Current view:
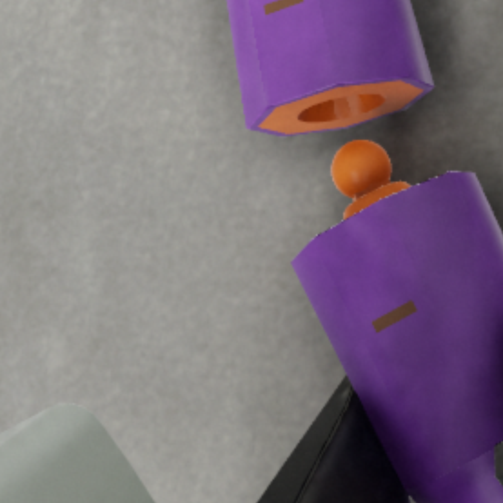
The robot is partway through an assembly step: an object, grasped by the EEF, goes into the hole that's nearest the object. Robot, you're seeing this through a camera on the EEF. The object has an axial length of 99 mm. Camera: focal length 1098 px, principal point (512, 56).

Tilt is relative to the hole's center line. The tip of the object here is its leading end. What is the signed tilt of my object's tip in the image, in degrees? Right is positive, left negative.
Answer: -13°
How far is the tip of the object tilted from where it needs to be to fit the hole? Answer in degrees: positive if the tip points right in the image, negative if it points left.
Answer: -13°
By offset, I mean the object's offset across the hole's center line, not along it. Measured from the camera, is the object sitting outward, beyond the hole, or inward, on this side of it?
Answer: Inward
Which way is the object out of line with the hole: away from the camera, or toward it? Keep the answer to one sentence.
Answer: It is out of line toward the camera.
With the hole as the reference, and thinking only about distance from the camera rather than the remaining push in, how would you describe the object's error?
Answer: Closer to the camera than the target
